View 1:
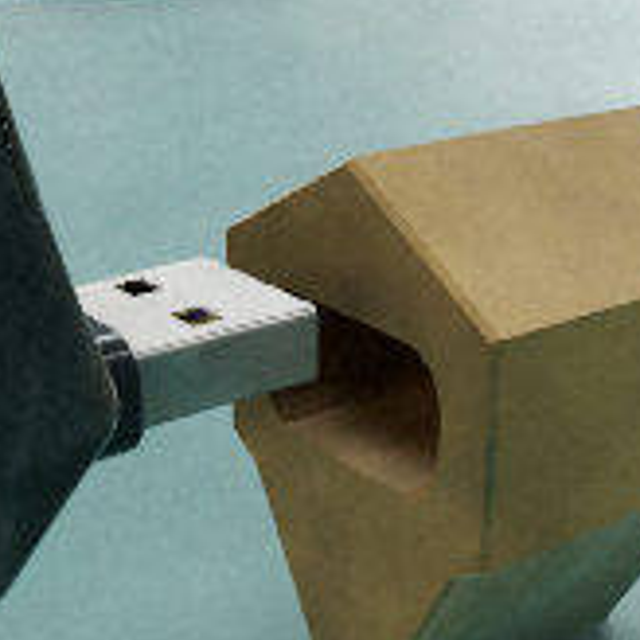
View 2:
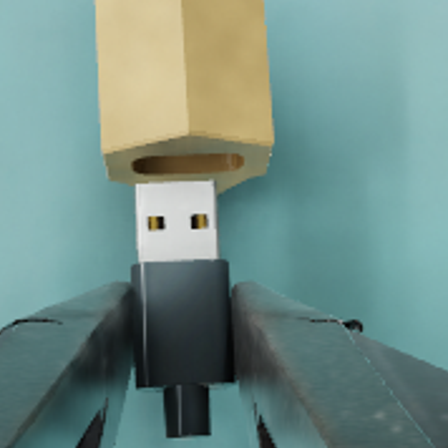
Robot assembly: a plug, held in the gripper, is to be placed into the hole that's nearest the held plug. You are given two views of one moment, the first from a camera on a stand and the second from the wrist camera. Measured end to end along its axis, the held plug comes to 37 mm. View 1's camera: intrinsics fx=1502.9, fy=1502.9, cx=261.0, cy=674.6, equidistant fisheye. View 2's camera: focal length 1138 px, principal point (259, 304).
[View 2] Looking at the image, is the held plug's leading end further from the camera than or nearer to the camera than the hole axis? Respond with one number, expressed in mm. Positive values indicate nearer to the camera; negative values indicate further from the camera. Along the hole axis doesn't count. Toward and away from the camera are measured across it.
5.5
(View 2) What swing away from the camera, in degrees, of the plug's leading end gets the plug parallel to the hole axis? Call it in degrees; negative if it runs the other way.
-1
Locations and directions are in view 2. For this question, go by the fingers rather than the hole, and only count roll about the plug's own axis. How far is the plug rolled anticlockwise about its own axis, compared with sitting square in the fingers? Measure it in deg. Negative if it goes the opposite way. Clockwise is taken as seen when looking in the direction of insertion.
-1
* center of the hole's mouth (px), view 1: (345, 390)
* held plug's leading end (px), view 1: (255, 315)
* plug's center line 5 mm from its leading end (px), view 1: (183, 334)
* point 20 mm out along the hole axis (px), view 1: (55, 486)
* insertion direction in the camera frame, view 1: [0.81, -0.35, 0.47]
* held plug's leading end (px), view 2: (175, 186)
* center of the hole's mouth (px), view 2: (188, 164)
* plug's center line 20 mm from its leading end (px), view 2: (182, 320)
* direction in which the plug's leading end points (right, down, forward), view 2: [-0.06, -0.98, 0.19]
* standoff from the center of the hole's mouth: 5.0 mm
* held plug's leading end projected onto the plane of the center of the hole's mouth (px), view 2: (174, 154)
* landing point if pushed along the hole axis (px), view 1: (323, 296)
